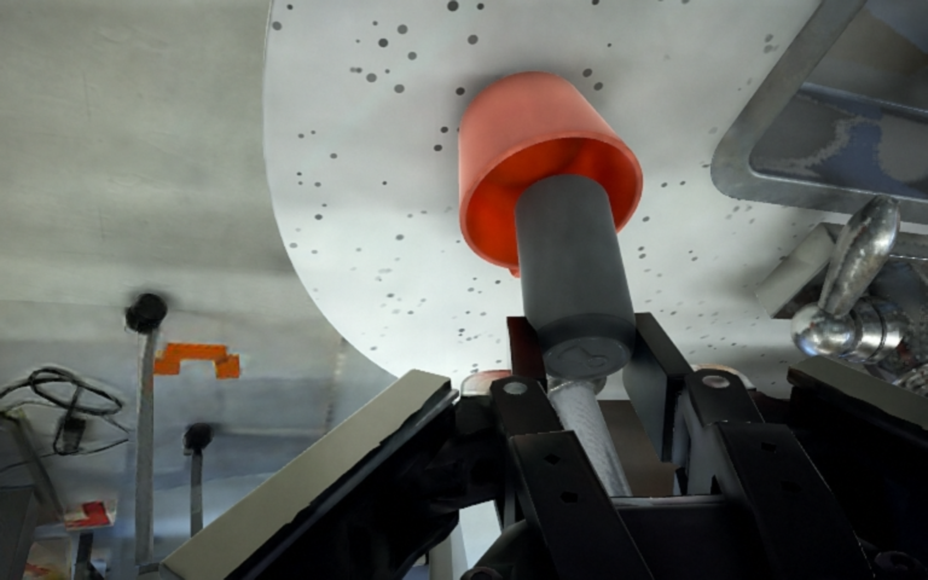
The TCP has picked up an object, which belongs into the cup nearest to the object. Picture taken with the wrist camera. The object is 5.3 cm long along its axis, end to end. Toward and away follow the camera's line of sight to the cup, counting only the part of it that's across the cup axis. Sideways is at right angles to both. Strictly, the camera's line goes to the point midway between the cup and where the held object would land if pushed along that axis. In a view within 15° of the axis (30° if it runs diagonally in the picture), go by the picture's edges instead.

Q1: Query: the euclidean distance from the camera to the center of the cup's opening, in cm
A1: 19.8 cm

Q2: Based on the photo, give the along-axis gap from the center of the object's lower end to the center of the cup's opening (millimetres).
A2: 3.3 mm

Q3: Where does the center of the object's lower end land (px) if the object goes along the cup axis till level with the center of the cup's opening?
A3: (557, 196)

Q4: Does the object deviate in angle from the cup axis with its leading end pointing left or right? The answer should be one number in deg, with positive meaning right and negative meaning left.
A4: +9

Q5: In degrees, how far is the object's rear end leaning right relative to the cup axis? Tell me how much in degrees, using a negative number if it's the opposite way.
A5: -9

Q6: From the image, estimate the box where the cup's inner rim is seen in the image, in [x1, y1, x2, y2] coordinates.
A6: [466, 137, 637, 266]

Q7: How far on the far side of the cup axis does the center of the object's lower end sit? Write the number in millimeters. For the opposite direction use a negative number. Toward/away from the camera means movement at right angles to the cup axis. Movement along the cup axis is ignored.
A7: -4.3

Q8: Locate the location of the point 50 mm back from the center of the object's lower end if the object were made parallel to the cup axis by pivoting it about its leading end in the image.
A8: (614, 342)

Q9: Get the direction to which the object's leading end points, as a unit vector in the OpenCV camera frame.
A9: [-0.02, -0.80, 0.59]

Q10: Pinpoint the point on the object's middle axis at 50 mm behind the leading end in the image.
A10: (583, 348)

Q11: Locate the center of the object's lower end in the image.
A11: (560, 204)

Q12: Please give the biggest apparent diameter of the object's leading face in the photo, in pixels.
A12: 93 px

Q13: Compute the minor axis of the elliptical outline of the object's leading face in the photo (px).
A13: 63 px

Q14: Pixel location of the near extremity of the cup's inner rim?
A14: (527, 147)

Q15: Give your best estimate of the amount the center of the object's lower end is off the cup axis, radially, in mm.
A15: 5.1 mm
